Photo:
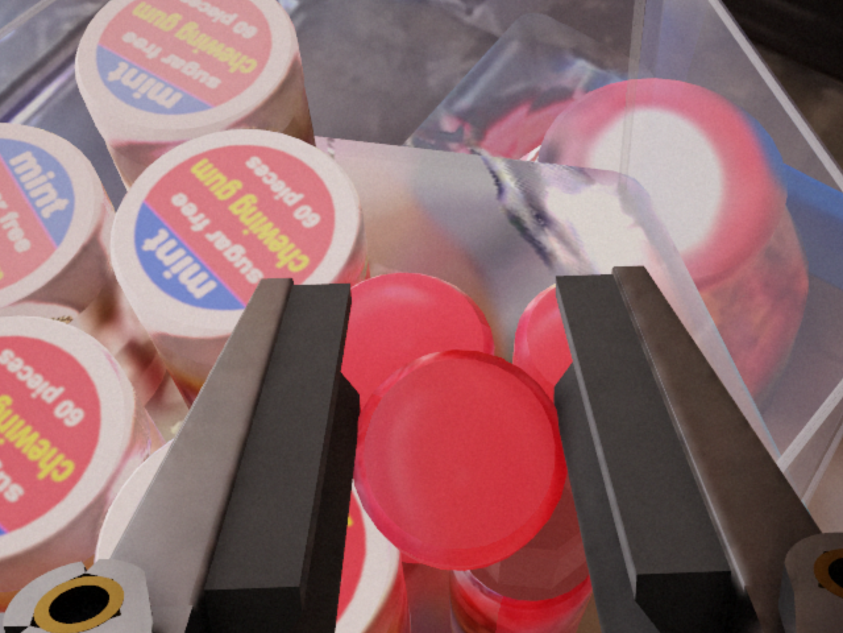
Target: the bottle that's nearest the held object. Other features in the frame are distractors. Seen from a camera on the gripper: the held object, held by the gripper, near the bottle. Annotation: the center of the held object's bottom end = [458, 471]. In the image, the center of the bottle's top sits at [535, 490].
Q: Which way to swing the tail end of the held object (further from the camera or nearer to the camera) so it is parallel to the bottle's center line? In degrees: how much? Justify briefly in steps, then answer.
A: If it were straight, the held object would be seen about 22° from end-on
It's seen about 7° from end-on
Its tail end leans 22 - 7 = 15° nearer to the camera, so its leading end points further from the camera
Answer: 15° further

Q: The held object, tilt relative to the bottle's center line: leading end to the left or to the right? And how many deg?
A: 2° left

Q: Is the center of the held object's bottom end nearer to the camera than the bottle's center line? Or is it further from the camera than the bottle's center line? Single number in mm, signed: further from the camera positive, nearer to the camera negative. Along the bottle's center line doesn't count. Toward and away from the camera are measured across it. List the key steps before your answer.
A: Leading end at [458, 471], bottle at [535, 490]
Gap along the axis ≈ 14.8 mm
Pushed straight on, it lands at [459, 505]
Its miss has a component of 22.0 px nearer to the camera
Scale that way ≈ 5.88 px/mm
Offset = 22.0 / 5.88 = 3.7 mm
Answer: -3.7

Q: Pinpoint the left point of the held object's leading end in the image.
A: [361, 461]

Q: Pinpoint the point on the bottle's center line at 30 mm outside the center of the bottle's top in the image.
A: [549, 412]

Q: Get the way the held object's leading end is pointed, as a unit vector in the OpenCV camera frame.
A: [0.00, 0.24, 0.97]

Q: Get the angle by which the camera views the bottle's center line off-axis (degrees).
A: 21
